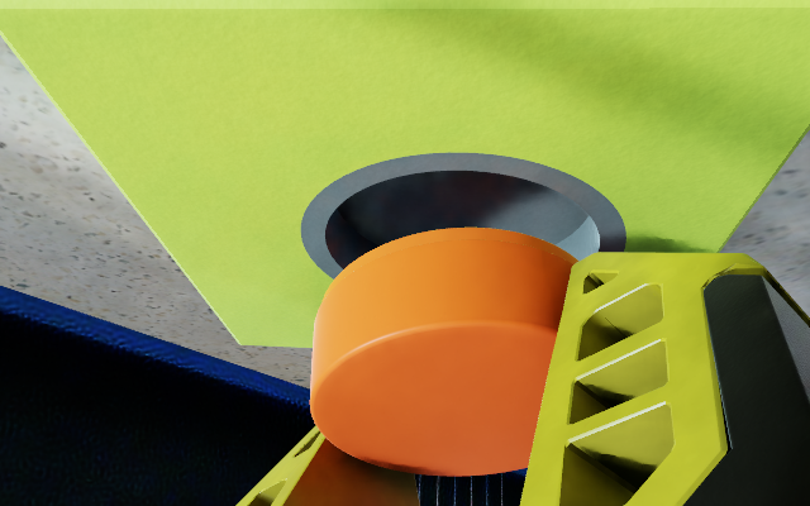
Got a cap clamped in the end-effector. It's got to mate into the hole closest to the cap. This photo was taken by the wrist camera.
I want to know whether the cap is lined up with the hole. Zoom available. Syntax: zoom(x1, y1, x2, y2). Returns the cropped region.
zoom(200, 36, 670, 506)
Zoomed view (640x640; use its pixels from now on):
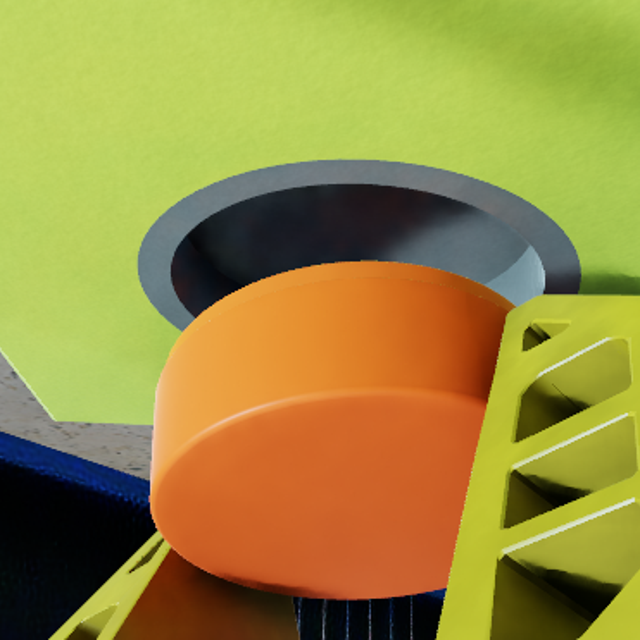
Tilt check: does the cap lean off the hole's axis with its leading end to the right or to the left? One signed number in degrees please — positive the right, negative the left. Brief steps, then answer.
Leading end at (353, 390)
10 mm back along its center line: (358, 455)
If it were straight, that would be at (350, 462)
The difference has a component of 7.1 px to the right
At about 8.0 px/mm, that's 7.1 / 8.0 = 0.9 mm
Its back end leans asin(0.9 / 10) = 5° that way, so its leading end points to the left
=> -5
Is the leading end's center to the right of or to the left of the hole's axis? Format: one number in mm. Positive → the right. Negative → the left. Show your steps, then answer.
Leading end at (353, 390), hole at (353, 292)
Gap along the axis ≈ 15.6 mm
Pushed straight in, it lands at (356, 287)
Its miss has a component of 2.3 px to the right
Scale that way ≈ 7.12 px/mm
Offset = 2.3 / 7.12 = 0.3 mm
=> 0.3
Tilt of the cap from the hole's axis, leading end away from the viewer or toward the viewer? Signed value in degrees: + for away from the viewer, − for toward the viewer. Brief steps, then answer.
If it were straight, the cap would be seen about 67° from end-on
It's seen about 55° from end-on
Its back end leans 67 - 55 = 12° toward the viewer, so its leading end points away from the viewer
=> 12
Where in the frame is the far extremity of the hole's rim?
(351, 368)
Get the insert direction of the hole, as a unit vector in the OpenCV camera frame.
[0.07, -0.87, 0.48]
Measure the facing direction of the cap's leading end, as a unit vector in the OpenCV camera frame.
[-0.01, -0.75, 0.66]
